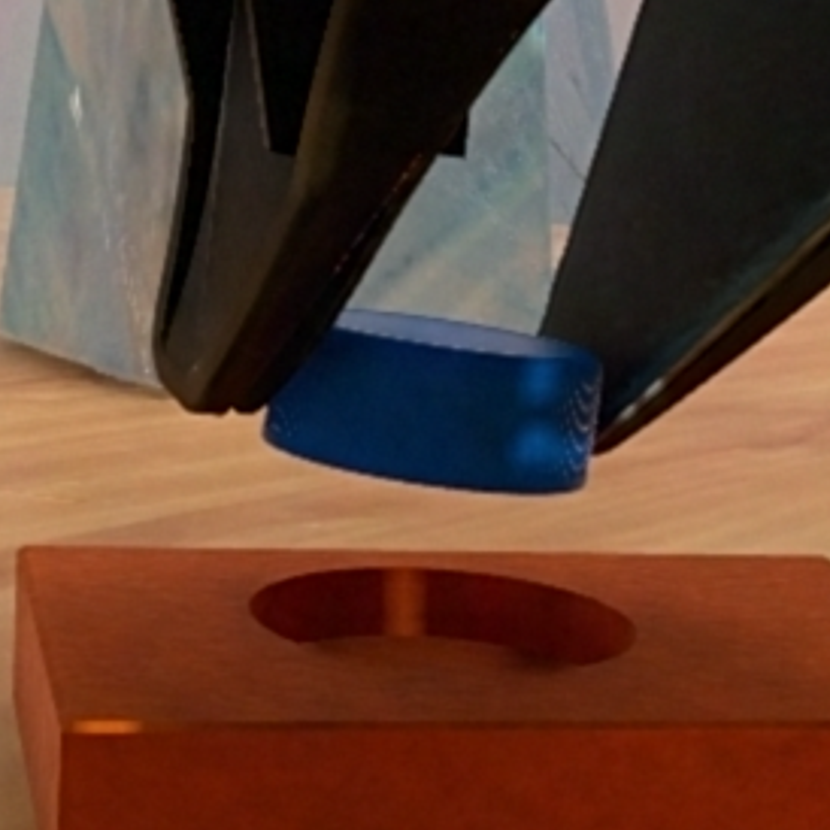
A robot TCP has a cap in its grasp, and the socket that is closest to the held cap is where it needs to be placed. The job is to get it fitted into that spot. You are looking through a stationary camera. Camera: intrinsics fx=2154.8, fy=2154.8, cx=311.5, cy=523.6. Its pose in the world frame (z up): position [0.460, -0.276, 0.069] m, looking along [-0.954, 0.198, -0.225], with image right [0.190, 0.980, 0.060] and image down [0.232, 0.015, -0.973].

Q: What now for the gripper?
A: Swing the cap's rear end 4° left and 2° towards the camera, pivoting on its lower end. Shift the cap 2.9 mm right. Then push it straight in.
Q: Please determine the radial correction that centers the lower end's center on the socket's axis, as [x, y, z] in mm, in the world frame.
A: [2.3, 2.4, 0.0]
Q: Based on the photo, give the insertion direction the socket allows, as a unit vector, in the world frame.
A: [0.00, 0.00, -1.00]
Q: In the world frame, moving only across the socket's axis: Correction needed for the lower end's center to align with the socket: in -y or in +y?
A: +y
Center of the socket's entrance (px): [442, 615]
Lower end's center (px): [423, 459]
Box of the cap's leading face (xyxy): [260, 426, 585, 496]
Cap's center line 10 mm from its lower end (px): [439, 352]
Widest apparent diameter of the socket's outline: 389 px
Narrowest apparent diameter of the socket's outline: 102 px
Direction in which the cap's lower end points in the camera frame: [-0.14, 0.97, 0.19]
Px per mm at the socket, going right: 10.8
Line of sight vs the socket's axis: 75°
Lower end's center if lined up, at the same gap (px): [454, 465]
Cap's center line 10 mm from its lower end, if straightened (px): [431, 352]
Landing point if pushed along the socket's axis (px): [412, 609]
